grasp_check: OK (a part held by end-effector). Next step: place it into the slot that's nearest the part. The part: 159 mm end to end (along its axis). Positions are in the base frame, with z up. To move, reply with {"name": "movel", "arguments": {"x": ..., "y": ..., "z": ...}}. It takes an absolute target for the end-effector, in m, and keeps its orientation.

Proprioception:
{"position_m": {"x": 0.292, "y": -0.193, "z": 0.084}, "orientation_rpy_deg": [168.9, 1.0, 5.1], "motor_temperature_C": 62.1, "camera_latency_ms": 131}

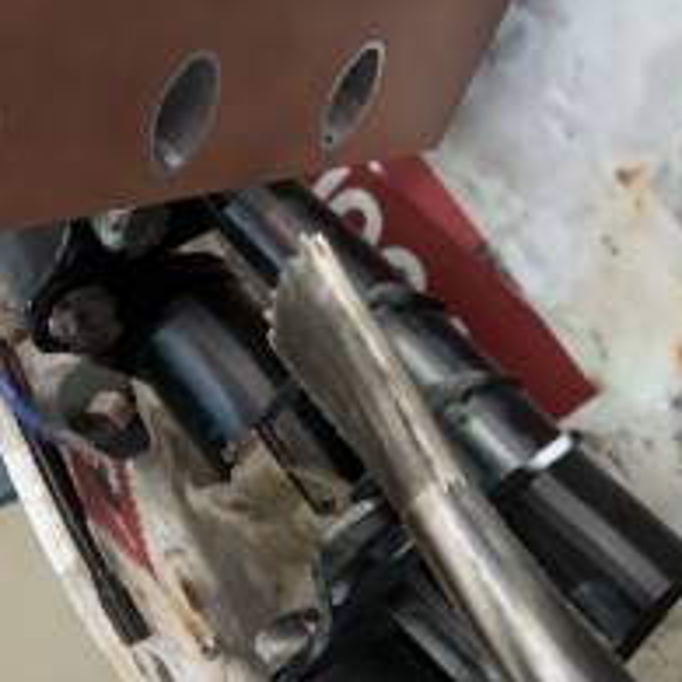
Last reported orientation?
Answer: [168.9, 1.0, 5.1]
